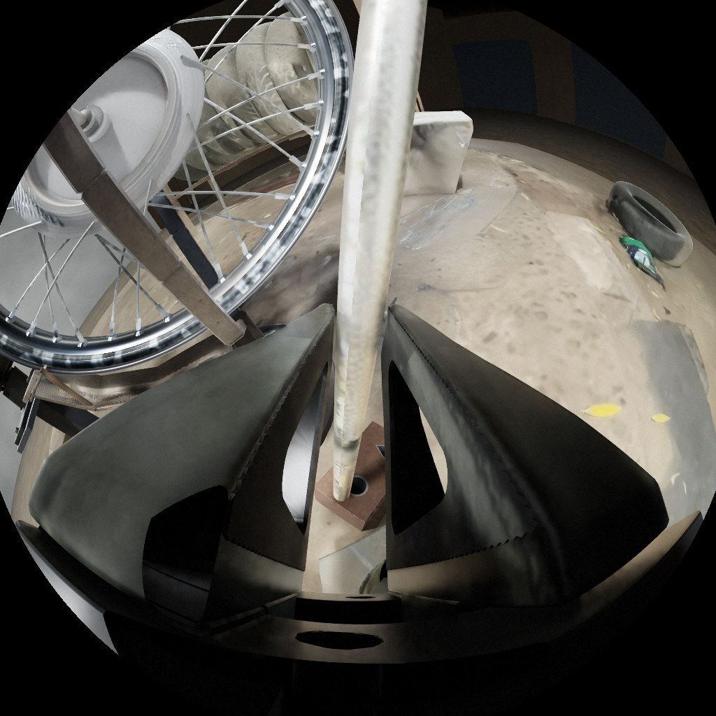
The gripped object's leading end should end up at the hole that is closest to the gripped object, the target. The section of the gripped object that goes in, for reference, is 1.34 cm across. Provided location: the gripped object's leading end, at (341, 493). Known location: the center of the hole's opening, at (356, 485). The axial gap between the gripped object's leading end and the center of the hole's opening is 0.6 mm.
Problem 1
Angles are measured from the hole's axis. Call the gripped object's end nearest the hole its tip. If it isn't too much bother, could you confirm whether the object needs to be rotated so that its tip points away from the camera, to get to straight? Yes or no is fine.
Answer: No
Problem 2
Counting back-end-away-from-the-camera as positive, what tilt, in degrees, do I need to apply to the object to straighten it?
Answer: 4.9 degrees
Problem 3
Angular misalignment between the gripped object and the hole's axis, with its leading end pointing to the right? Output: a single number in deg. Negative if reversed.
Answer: -0.7
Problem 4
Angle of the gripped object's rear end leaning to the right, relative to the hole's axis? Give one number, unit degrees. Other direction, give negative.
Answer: 0.7
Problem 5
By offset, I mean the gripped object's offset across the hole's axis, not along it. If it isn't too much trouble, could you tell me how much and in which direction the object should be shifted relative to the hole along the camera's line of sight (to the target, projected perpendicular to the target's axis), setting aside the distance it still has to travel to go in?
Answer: 10 mm away from the camera
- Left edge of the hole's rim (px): (346, 484)
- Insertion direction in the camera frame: [-0.08, 0.77, 0.63]
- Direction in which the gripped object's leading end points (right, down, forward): [-0.09, 0.71, 0.70]
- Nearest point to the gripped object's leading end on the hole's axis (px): (356, 485)
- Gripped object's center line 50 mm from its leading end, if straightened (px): (344, 467)
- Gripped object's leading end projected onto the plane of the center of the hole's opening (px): (341, 493)
